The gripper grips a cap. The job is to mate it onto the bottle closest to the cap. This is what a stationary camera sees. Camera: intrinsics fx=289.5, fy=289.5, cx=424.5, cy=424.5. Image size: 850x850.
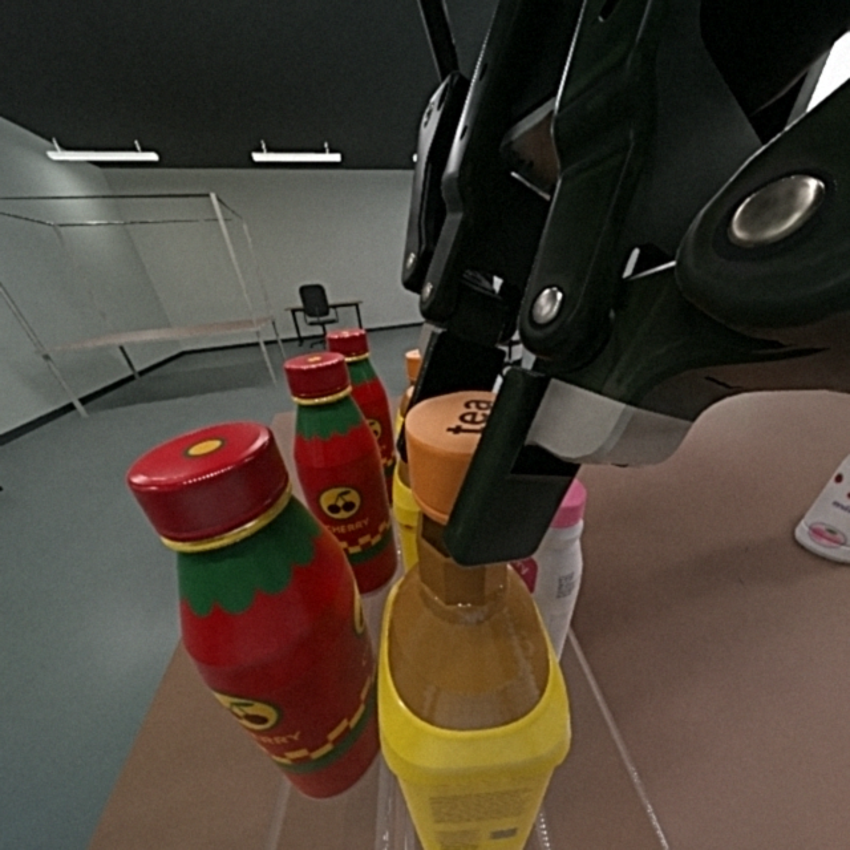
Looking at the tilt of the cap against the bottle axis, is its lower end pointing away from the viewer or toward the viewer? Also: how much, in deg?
1 deg away
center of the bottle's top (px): (460, 523)
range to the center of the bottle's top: 8.4 cm
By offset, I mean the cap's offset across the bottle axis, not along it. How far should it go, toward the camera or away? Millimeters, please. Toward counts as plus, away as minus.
+3.4 mm
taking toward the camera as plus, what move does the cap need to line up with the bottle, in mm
+3.4 mm
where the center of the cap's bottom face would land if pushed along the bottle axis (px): (470, 514)
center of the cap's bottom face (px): (470, 485)
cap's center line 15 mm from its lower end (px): (470, 436)
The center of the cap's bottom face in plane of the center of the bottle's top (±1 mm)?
no
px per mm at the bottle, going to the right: 3.7
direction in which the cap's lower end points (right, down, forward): [0.08, 0.88, 0.47]
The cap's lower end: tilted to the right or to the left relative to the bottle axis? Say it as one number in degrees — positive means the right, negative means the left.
0
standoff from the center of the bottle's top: 10.3 mm
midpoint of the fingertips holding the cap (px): (454, 494)
